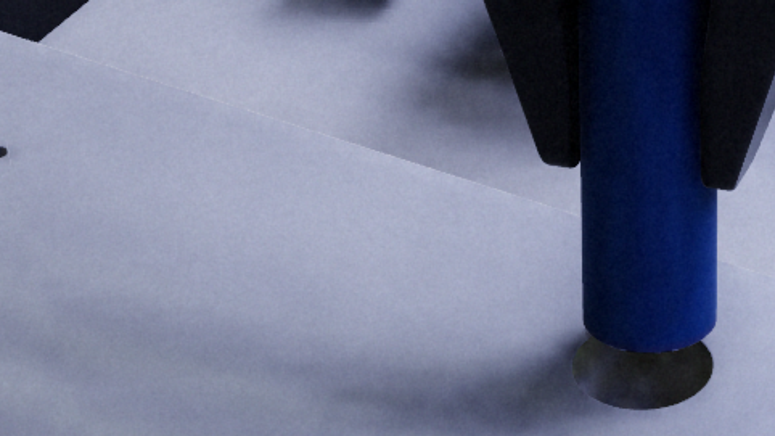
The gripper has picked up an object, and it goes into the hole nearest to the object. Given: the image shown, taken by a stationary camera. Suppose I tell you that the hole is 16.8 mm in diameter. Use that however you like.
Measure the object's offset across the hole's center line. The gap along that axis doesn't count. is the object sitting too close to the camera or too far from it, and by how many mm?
too far from the camera, 3 mm

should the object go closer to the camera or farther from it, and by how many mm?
closer to the camera, 3 mm

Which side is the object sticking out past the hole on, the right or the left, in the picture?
right

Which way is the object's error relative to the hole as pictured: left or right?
Right

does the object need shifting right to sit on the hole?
no

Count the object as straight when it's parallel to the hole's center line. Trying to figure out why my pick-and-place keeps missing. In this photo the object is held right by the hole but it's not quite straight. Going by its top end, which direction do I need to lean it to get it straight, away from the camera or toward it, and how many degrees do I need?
Toward the camera, 6.3°

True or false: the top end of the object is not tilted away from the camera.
False
